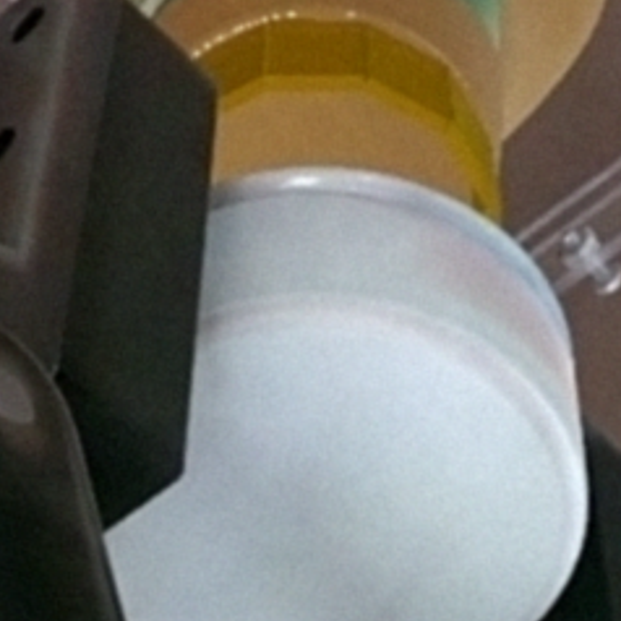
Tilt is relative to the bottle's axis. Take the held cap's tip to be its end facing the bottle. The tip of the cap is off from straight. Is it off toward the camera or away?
toward
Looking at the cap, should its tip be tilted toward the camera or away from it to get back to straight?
away
